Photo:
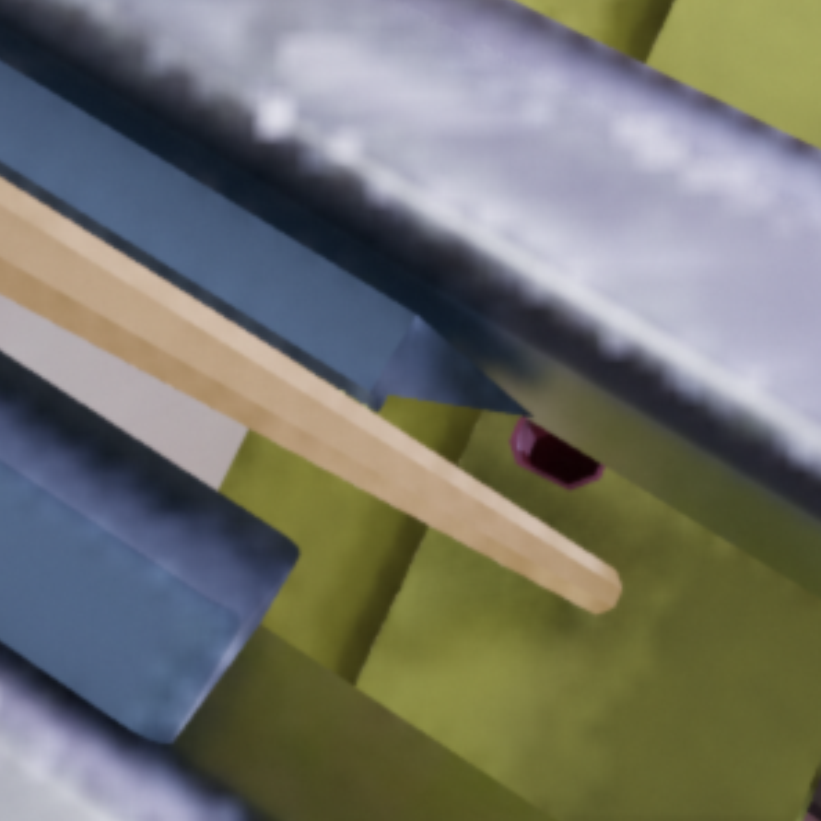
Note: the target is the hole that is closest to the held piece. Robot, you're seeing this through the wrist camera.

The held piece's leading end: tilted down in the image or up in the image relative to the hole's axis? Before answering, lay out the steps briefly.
Leading end at (594, 586)
50 mm back along its center line: (255, 387)
If it were straight, that would be at (575, 594)
The difference has a component of 216.7 px up in the image
At about 16.94 px/mm, that's 216.7 / 16.94 = 12.8 mm
Its rear end leans asin(12.8 / 50) = 15° that way, so its leading end points down in the image
Answer: Down
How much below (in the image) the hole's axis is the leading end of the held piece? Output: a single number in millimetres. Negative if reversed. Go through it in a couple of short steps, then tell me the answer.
Leading end at (594, 586), hole at (562, 441)
Gap along the axis ≈ 2.4 mm
Pushed straight in, it lands at (594, 586)
Its miss has a component of 145.4 px down in the image
Scale that way ≈ 11.06 px/mm
Offset = 145.4 / 11.06 = 13.1 mm
Answer: 13.1
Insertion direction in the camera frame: [0.21, 0.29, 0.94]
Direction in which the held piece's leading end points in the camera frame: [0.58, 0.47, 0.67]
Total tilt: 29°
